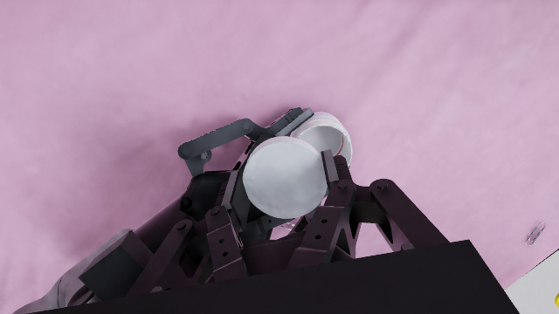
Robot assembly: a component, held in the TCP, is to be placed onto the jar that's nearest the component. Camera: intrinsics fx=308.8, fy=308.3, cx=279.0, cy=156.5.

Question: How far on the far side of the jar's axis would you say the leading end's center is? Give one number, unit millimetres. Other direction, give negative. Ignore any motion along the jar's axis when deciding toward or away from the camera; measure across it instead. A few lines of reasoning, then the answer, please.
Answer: Leading end at x=285, y=174, jar at x=321, y=153
Gap along the axis ≈ 26.6 mm
Pushed straight on, it lands at x=286, y=162
Its miss has a component of 3.9 px away from the camera
Scale that way ≈ 1.26 px/mm
Offset = 3.9 / 1.26 = 3.1 mm
=> 3.1

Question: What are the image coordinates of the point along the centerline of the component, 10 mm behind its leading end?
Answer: x=284, y=180

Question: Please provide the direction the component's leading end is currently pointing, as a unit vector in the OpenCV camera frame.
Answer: [0.09, -0.35, 0.93]

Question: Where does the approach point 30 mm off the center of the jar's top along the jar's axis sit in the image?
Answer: x=325, y=166

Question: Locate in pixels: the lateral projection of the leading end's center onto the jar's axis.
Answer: x=325, y=165

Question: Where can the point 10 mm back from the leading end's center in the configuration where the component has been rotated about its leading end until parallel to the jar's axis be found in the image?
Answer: x=285, y=179
